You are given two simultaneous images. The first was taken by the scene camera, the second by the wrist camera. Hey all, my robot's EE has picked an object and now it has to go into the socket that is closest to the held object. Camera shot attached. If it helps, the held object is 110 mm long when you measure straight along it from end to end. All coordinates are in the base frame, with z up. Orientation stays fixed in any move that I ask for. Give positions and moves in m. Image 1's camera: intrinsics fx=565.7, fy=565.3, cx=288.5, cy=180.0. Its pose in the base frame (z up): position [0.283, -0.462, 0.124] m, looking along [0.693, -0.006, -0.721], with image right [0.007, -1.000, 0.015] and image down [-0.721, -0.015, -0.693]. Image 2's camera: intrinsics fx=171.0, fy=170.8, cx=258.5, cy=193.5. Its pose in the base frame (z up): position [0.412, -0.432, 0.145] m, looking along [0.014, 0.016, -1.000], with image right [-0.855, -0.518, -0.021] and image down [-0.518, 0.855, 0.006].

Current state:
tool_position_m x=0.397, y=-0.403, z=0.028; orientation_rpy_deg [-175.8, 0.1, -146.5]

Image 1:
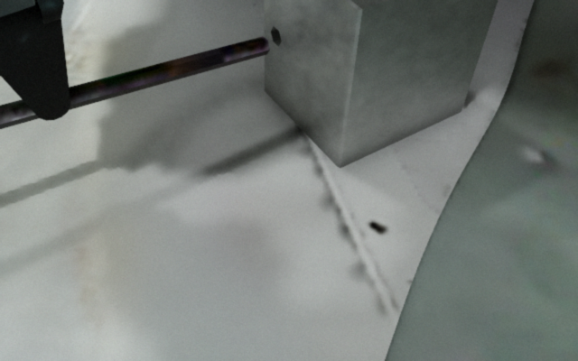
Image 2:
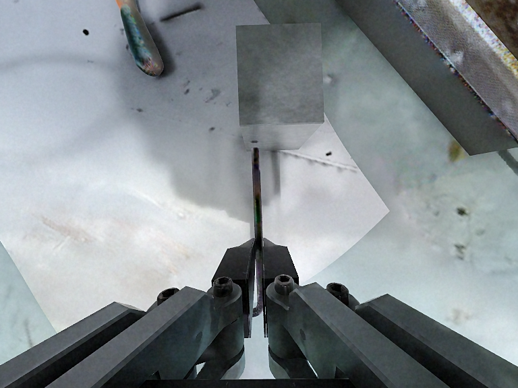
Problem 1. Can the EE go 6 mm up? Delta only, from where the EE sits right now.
x=0.000, y=0.000, z=0.006
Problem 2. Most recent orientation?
[-175.8, 0.1, -146.5]
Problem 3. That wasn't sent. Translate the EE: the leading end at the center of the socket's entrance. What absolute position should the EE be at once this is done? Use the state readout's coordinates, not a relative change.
x=0.400, y=-0.406, z=0.030
